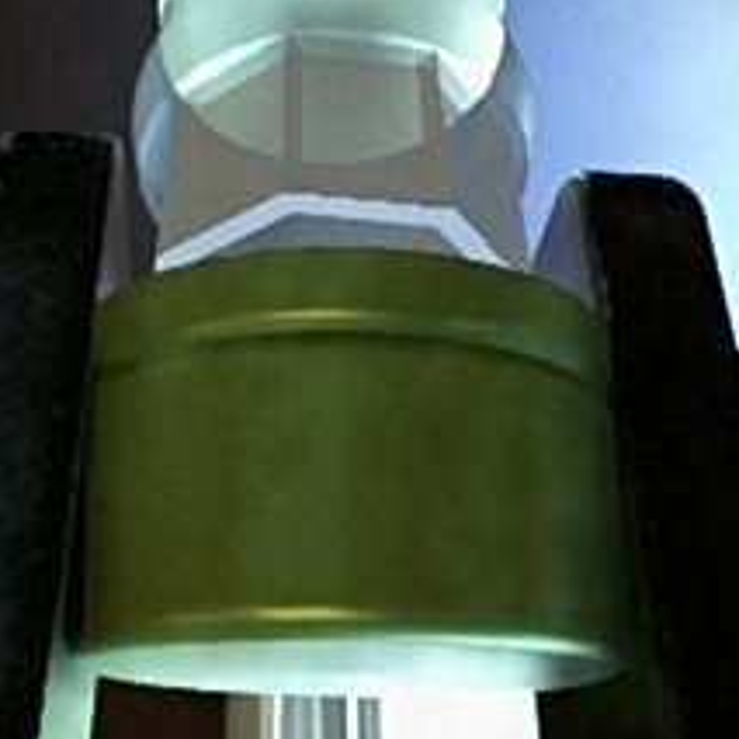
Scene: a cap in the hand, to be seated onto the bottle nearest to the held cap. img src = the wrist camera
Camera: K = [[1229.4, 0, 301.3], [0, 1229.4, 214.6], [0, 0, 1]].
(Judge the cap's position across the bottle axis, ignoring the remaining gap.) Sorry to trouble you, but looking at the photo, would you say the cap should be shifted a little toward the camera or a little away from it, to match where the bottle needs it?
away

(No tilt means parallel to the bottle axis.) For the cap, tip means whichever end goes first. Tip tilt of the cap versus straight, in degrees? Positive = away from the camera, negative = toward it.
-16°
